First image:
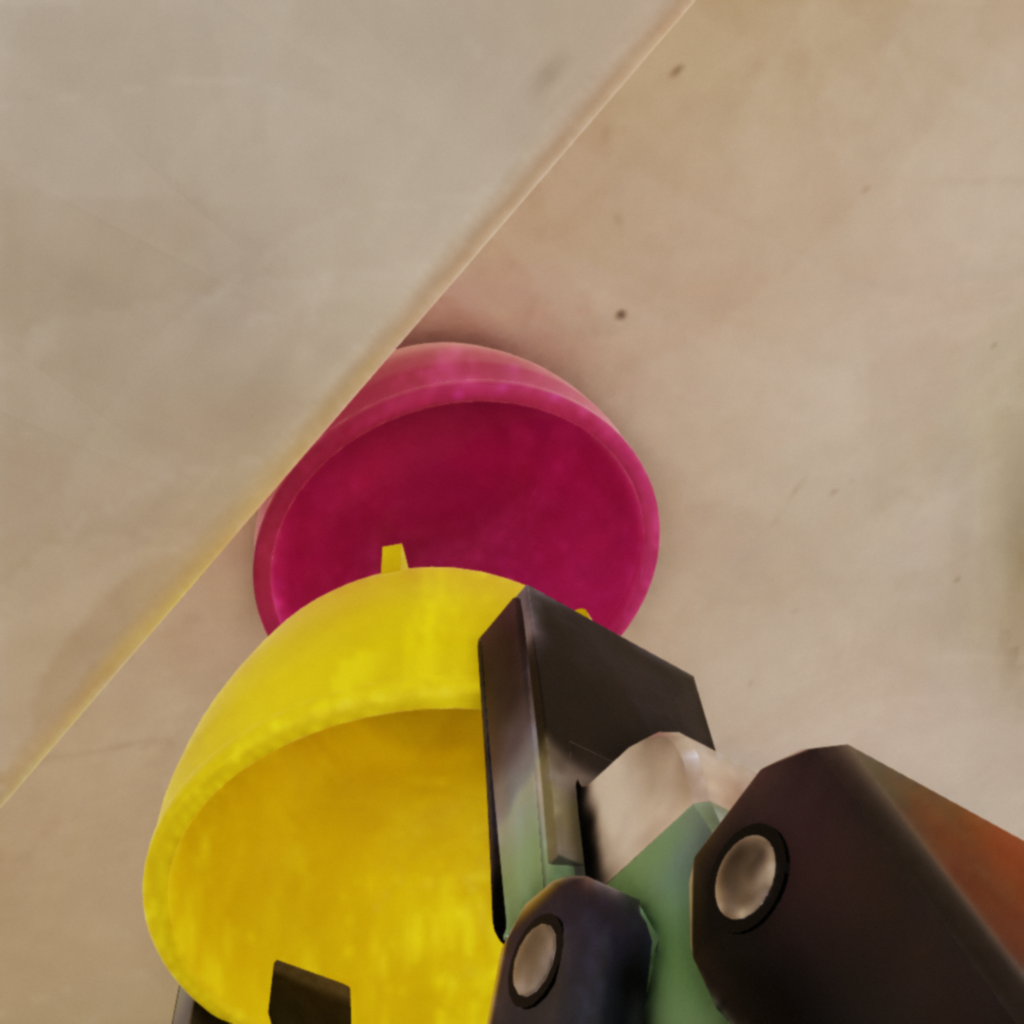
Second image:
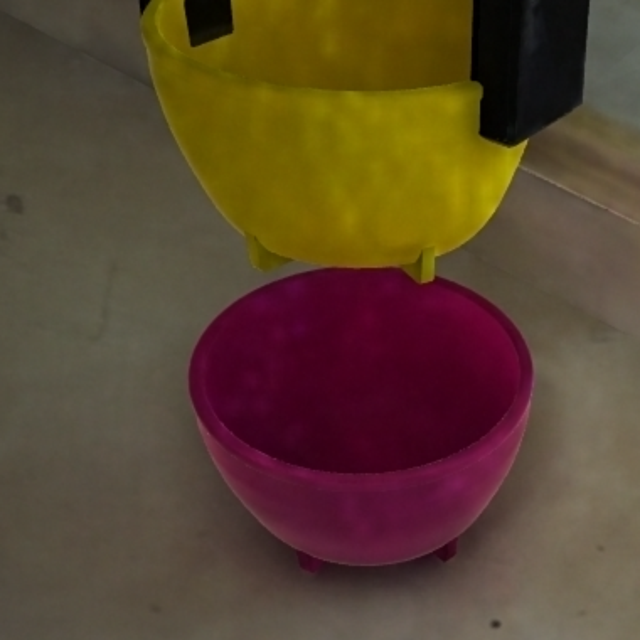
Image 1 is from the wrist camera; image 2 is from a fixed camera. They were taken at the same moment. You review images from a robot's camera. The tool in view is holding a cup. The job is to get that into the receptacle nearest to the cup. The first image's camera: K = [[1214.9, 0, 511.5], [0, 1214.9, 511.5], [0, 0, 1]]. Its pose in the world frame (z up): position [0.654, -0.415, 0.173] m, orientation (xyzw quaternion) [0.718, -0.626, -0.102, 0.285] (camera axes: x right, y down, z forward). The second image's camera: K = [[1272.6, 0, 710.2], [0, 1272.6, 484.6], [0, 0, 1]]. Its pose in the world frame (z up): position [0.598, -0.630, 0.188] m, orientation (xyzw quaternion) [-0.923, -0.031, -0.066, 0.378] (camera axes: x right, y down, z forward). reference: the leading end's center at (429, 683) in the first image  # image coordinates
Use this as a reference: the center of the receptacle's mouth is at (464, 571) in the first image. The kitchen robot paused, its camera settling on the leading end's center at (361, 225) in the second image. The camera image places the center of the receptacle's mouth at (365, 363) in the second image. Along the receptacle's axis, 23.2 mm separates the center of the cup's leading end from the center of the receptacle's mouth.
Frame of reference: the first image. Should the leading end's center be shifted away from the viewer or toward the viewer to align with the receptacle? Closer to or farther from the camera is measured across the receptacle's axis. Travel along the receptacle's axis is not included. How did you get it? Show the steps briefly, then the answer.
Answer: The first image: leading end at (429, 683), receptacle at (464, 571)
The second image: leading end at (361, 225), receptacle at (365, 363)
Let g be the gap along the axis, d the offset away from the first image's camera, and s the offset to the right in the first image
s ≈ -8.4 mm
In the first image it looks 12.2 mm out along the axis: 0.6 g + 0.8 d + 0.03 s = 12.2
In the second image it looks 23.2 mm out along the axis: 0.76 g - 0.1 d - 0.65 s = 23.2
Solving: g = 23.1 mm, d = -1.8 mm
=> away

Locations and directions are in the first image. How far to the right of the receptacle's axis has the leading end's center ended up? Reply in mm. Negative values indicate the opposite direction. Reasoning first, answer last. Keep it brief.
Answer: Leading end at (429, 683), receptacle at (464, 571)
Gap along the axis ≈ 23.2 mm
Pushed straight in, it lands at (403, 576)
Its miss has a component of 59.4 px to the left
Scale that way ≈ 7.06 px/mm
Offset = 59.4 / 7.06 = 8.4 mm
=> -8.4
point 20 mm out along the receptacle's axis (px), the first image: (491, 660)
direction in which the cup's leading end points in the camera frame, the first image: [-0.08, -0.55, 0.83]
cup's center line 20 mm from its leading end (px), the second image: (355, 111)
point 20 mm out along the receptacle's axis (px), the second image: (360, 271)
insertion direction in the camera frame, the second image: [-0.14, 0.69, 0.71]
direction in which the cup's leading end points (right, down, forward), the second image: [-0.12, 0.78, 0.61]
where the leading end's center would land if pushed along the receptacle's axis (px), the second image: (367, 332)
